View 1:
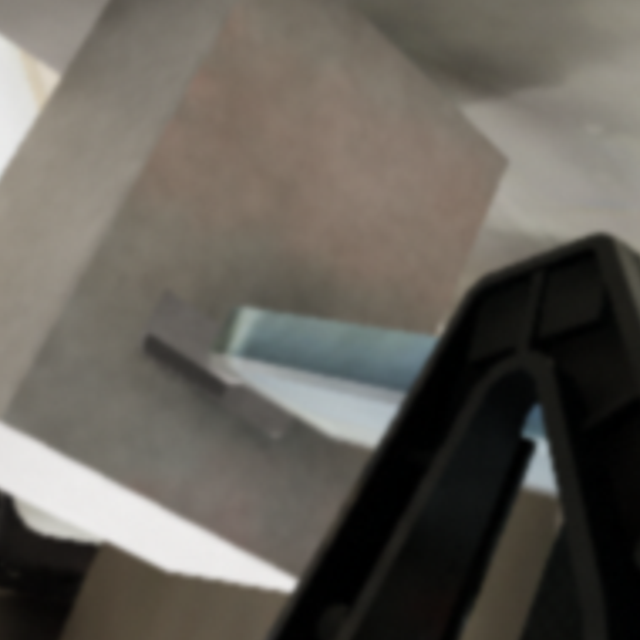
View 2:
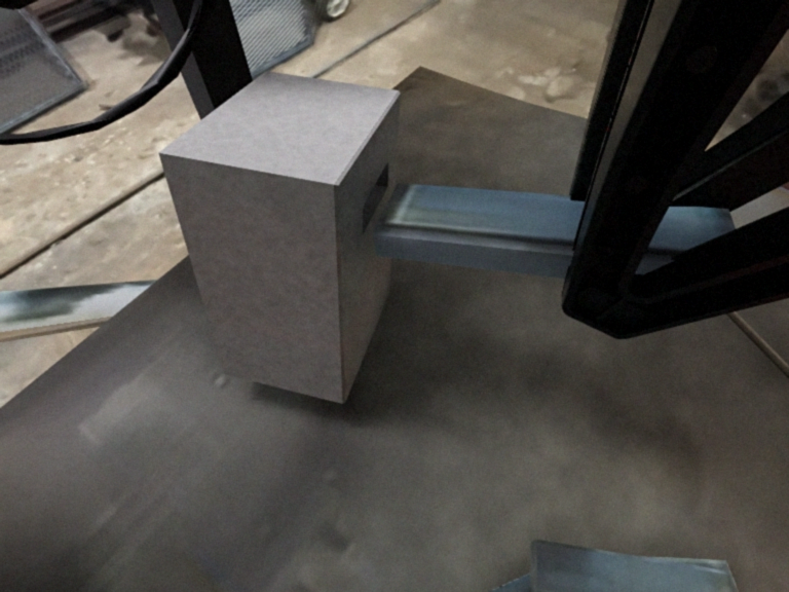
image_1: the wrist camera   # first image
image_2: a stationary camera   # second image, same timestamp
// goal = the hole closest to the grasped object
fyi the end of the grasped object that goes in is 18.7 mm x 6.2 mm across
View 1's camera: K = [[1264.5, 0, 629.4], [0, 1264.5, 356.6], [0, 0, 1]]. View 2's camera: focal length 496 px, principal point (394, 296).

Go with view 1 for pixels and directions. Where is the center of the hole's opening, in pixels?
(225, 368)
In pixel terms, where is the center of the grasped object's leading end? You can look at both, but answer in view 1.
(287, 376)
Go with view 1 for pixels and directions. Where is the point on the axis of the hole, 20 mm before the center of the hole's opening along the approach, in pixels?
(352, 367)
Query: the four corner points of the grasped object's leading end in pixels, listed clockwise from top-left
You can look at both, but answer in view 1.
(233, 305), (362, 391), (337, 441), (203, 359)
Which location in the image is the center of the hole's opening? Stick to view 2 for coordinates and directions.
(376, 195)
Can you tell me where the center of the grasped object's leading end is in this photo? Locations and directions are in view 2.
(387, 216)
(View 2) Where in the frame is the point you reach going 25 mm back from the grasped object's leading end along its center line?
(510, 228)
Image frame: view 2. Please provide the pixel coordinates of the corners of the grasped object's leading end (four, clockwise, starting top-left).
(399, 180), (401, 204), (375, 256), (372, 230)
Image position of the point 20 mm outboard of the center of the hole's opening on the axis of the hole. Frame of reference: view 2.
(469, 212)
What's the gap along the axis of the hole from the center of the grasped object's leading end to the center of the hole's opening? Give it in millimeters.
3.8 mm
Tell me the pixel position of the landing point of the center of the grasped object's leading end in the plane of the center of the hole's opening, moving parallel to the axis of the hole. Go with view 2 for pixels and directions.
(370, 213)
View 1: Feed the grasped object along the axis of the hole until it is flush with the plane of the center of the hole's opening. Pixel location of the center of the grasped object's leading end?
(265, 376)
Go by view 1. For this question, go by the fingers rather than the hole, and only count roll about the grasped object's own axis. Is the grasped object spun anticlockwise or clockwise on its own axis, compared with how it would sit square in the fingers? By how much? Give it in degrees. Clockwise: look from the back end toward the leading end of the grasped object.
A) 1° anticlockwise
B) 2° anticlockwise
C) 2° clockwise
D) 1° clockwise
C
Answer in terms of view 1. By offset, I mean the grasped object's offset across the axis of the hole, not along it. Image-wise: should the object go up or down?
Up
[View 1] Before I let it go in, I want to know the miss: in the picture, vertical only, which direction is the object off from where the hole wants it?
Down
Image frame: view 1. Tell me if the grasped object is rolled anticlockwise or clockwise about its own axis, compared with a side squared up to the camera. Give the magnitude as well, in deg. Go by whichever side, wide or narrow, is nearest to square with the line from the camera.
17° clockwise
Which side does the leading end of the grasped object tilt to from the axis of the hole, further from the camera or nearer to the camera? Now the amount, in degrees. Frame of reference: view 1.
2° further
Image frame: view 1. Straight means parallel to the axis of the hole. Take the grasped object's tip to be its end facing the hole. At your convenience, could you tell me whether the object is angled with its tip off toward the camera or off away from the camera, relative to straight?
Away
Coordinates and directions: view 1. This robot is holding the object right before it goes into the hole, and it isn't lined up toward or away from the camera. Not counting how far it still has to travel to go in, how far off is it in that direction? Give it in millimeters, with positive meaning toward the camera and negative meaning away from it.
-4.7 mm
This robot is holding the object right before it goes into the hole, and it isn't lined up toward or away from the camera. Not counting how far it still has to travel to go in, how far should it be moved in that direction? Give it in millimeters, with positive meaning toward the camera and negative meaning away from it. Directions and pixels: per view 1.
+4.7 mm
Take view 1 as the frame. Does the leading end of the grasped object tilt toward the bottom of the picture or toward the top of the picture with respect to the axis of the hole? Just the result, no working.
up
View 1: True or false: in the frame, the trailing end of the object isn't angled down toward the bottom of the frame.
False
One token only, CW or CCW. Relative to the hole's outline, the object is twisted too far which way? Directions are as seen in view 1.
CCW
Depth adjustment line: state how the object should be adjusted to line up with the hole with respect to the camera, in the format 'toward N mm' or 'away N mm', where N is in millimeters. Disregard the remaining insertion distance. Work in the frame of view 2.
away 2.9 mm
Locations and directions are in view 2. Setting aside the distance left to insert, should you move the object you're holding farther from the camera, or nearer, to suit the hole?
Farther
